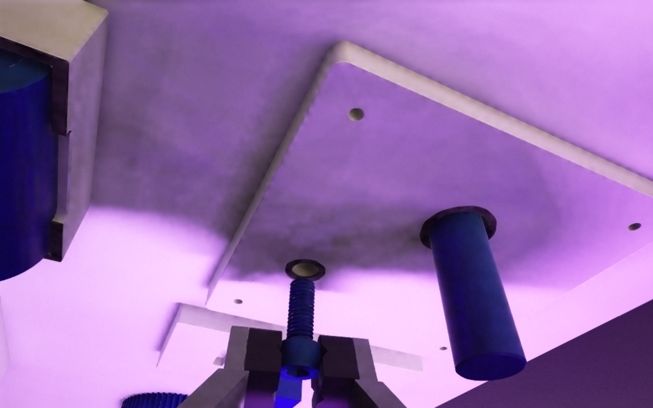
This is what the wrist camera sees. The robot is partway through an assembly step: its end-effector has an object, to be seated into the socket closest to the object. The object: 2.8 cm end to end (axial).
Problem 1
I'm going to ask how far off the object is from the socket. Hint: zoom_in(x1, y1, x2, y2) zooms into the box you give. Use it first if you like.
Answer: zoom_in(210, 210, 380, 380)
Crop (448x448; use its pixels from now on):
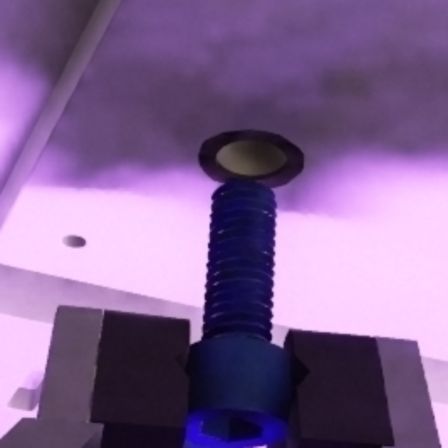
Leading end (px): [244, 197]
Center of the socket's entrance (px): [251, 160]
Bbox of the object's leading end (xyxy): [211, 180, 277, 213]
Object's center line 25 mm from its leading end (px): [233, 402]
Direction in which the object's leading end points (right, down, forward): [0.01, -0.76, 0.65]
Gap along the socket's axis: 4.3 mm
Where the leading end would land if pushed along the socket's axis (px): [245, 167]
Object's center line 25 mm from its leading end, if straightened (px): [234, 398]
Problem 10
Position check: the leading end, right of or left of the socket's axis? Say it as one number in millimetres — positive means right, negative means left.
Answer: -0.6
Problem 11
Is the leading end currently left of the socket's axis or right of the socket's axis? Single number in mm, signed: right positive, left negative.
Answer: -0.6
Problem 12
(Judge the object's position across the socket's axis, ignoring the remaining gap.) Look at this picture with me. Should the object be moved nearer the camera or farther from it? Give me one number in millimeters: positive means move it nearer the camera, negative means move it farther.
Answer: +1.5 mm
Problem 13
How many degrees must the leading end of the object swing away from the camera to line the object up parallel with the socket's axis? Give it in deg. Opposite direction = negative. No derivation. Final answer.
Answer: 2
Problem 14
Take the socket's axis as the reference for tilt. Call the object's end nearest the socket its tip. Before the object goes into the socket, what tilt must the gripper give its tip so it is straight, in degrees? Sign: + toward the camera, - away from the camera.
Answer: -2°
